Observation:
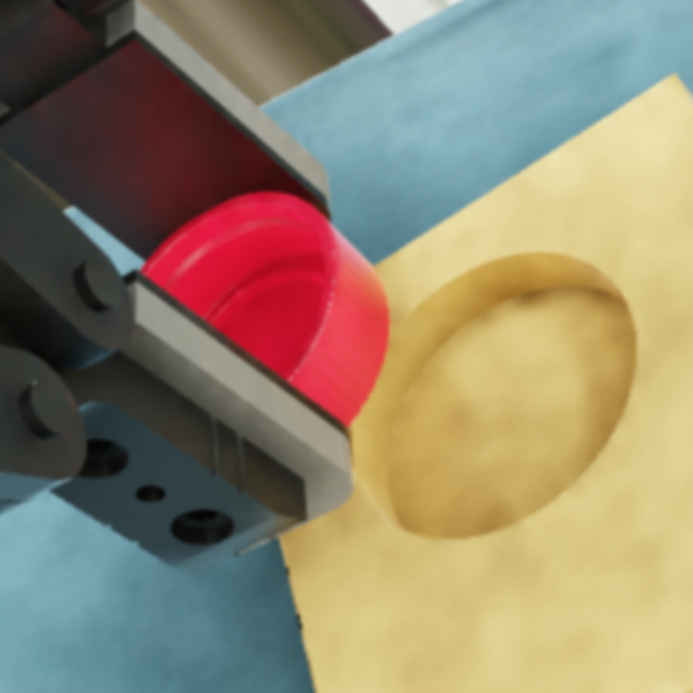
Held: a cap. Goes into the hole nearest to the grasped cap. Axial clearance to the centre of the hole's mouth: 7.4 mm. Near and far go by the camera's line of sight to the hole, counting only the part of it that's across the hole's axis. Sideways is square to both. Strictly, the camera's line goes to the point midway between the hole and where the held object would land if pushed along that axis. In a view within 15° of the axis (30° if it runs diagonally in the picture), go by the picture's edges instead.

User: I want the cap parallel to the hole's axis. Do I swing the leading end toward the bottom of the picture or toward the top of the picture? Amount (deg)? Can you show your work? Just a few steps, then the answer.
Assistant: Leading end at (278, 369)
10 mm back along its center line: (225, 327)
If it were straight, that would be at (226, 325)
The difference has a component of 2.0 px toward the bottom of the picture
At about 9.01 px/mm, that's 2.0 / 9.01 = 0.2 mm
Its back end leans asin(0.2 / 10) = 1° that way, so its leading end points toward the top of the picture
=> down, 1°
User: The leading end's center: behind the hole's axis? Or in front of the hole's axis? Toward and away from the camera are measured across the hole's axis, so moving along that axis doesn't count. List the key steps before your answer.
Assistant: Leading end at (278, 369), hole at (488, 391)
Gap along the axis ≈ 7.4 mm
Pushed straight in, it lands at (314, 401)
Its miss has a component of 122.5 px away from the viewer
Scale that way ≈ 6.15 px/mm
Offset = 122.5 / 6.15 = 19.9 mm
=> behind
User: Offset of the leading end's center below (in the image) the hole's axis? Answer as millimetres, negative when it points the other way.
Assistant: 13.9
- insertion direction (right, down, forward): [0.57, 0.49, 0.66]
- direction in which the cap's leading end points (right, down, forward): [0.58, 0.47, 0.66]
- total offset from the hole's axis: 24.3 mm
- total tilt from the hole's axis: 1°
